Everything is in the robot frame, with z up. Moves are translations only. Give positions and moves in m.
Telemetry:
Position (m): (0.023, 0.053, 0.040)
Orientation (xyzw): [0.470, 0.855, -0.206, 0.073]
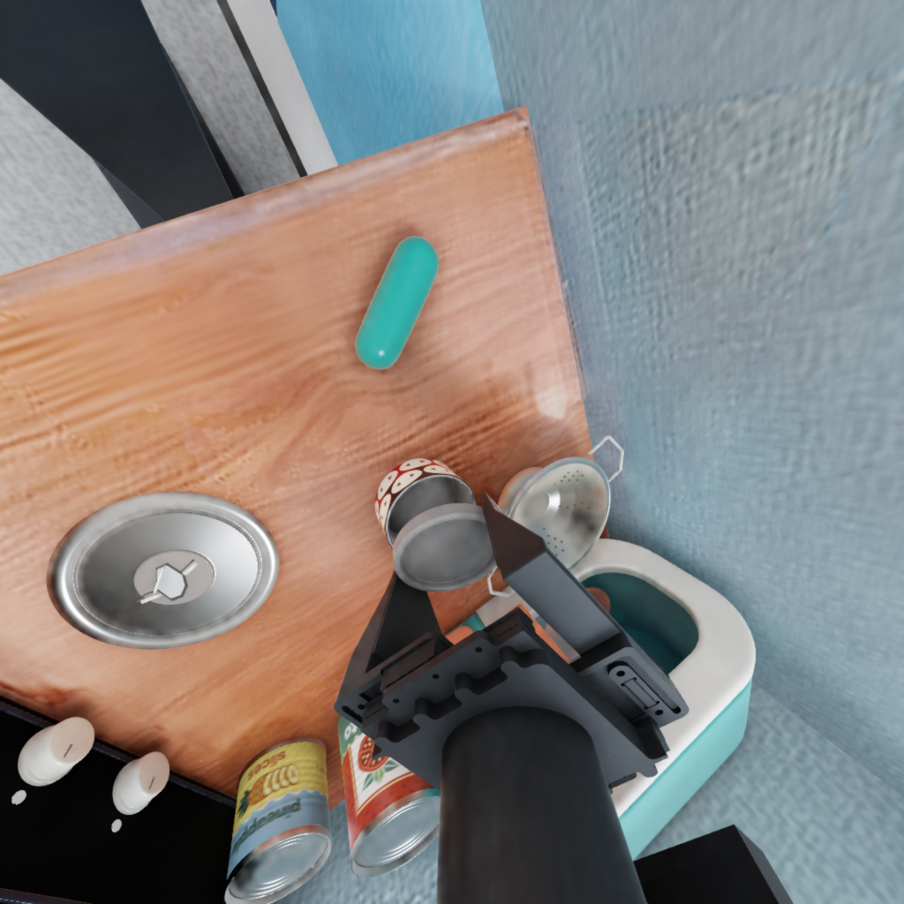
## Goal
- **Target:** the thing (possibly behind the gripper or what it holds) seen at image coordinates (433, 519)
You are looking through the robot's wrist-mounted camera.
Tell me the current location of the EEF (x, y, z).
(0.023, 0.053, 0.040)
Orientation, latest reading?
[0.470, 0.855, -0.206, 0.073]
